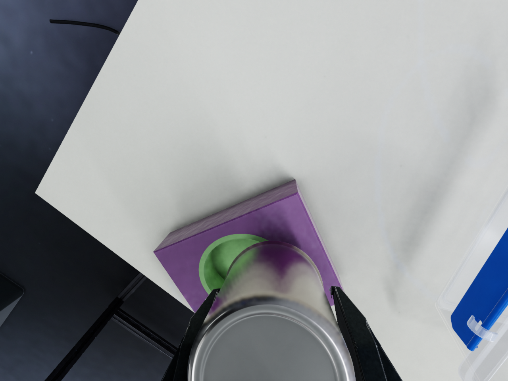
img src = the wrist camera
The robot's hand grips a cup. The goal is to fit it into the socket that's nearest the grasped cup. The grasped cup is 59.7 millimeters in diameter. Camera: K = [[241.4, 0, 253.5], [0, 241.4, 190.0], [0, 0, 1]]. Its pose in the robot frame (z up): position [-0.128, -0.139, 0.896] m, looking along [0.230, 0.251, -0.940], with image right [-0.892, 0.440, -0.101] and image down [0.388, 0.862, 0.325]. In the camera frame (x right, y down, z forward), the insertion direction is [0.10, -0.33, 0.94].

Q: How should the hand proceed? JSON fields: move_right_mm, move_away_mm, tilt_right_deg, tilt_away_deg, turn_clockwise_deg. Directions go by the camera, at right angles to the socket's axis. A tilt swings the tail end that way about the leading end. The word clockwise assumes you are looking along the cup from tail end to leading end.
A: {"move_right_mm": -19.5, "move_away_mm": 11.9, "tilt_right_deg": 2, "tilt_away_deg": 23, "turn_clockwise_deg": 0}
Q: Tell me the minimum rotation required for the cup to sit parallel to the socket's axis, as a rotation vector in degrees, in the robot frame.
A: [-21, 10, 0]
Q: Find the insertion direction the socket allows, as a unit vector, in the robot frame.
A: [0.00, 0.00, -1.00]
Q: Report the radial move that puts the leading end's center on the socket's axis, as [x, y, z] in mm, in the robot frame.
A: [22.8, -0.2, 0.0]
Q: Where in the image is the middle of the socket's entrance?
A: (244, 275)
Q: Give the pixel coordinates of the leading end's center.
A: (273, 290)
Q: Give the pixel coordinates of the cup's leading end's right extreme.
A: (323, 299)
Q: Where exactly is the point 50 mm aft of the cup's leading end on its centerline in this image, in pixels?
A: (271, 333)
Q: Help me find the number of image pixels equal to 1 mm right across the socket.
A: 1.4
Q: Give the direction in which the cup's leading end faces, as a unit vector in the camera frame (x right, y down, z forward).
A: [0.09, 0.08, 0.99]
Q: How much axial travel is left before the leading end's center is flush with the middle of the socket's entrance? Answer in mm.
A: 24.2 mm
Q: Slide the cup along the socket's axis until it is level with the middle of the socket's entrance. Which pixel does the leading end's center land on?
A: (273, 265)
